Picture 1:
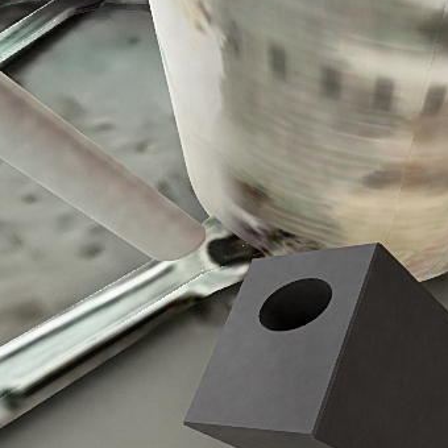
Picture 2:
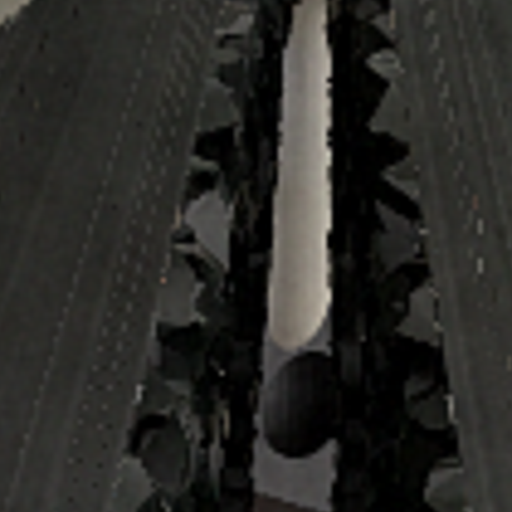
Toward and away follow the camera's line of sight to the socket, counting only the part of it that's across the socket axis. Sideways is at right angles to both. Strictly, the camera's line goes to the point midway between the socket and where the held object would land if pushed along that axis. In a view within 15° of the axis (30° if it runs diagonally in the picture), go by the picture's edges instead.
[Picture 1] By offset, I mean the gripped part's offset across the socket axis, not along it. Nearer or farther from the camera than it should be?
farther
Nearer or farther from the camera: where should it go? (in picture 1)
nearer
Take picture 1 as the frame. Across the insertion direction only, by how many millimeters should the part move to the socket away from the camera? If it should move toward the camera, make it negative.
-2 mm
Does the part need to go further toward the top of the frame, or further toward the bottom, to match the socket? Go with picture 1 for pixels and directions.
Further toward the top
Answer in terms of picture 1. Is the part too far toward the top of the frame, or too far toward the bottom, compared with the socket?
Too far toward the bottom
